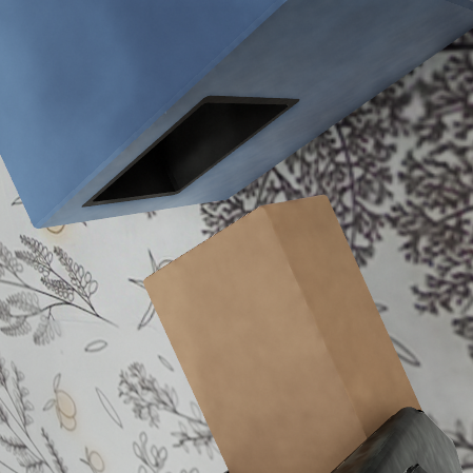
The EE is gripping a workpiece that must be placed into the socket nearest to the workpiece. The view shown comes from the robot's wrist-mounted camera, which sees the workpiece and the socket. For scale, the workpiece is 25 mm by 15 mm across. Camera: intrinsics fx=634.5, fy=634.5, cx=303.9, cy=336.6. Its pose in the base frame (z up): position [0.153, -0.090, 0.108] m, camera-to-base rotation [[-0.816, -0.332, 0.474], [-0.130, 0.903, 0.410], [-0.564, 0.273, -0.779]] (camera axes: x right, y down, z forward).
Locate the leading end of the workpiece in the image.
(232, 237)
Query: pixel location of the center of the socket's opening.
(189, 154)
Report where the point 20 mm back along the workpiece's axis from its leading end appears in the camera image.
(290, 367)
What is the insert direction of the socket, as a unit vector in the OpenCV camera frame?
[-0.41, -0.91, -0.02]
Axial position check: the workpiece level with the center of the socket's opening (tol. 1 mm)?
No
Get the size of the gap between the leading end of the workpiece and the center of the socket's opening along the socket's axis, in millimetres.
16.8
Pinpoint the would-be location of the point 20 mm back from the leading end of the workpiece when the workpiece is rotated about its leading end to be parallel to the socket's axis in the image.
(291, 367)
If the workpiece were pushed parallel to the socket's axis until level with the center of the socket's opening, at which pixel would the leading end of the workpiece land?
(181, 126)
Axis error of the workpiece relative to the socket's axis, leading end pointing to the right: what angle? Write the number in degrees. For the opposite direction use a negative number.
0
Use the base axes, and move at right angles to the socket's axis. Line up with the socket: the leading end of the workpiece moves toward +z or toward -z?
-z
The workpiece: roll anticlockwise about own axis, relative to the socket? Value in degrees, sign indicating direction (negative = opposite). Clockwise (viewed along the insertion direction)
-1
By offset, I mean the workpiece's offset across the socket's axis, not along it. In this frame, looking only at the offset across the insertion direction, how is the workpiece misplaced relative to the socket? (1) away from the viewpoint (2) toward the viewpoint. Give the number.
2
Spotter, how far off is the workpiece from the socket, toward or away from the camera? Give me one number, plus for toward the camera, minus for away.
+12.4 mm
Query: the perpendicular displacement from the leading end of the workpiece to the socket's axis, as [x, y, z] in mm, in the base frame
[6.8, 5.5, -8.9]
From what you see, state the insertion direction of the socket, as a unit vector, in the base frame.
[0.63, -0.78, 0.00]
